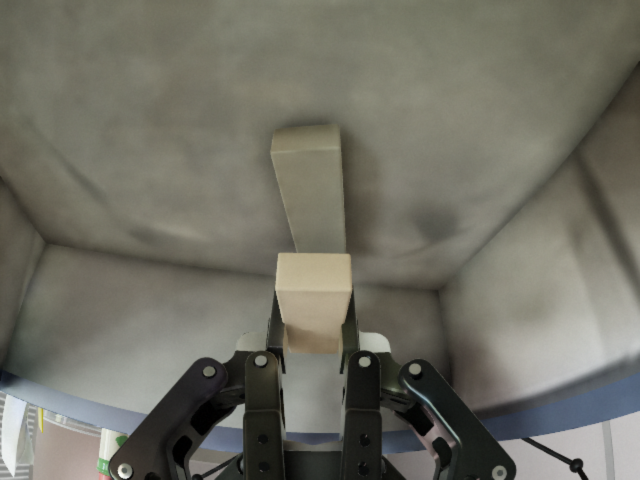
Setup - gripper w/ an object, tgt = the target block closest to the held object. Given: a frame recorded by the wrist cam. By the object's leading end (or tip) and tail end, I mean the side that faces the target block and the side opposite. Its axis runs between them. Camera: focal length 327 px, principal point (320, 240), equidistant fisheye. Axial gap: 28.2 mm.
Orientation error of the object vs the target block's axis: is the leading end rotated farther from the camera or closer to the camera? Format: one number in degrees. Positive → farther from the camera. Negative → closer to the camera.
1

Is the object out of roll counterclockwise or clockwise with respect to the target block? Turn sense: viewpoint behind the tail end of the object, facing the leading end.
clockwise

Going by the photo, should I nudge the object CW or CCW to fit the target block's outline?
Nudge it 6° CCW.

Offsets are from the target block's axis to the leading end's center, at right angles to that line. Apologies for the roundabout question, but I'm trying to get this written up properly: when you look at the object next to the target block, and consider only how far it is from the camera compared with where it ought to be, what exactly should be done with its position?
Move it closer to the camera

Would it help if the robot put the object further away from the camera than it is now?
No

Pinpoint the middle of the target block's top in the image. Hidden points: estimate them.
(315, 216)

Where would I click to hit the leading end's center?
(313, 299)

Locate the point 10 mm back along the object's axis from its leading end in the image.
(313, 320)

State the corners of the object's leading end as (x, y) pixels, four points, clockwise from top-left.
(278, 251), (350, 252), (336, 328), (290, 327)

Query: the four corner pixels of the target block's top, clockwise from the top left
(268, 151), (341, 146), (347, 260), (298, 262)

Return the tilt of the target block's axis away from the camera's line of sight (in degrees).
51

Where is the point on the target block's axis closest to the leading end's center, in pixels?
(314, 275)

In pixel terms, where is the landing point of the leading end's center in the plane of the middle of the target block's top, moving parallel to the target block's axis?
(314, 245)
